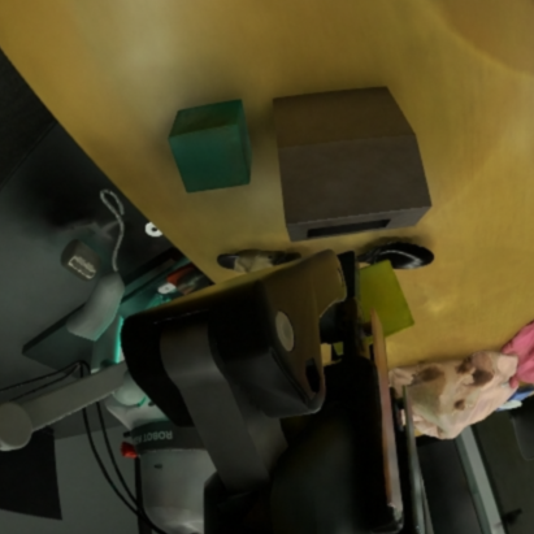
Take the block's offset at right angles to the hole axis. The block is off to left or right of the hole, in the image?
Left
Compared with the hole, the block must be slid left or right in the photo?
Right
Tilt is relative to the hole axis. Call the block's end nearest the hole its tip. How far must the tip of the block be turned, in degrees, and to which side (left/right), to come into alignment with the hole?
12 degrees, right
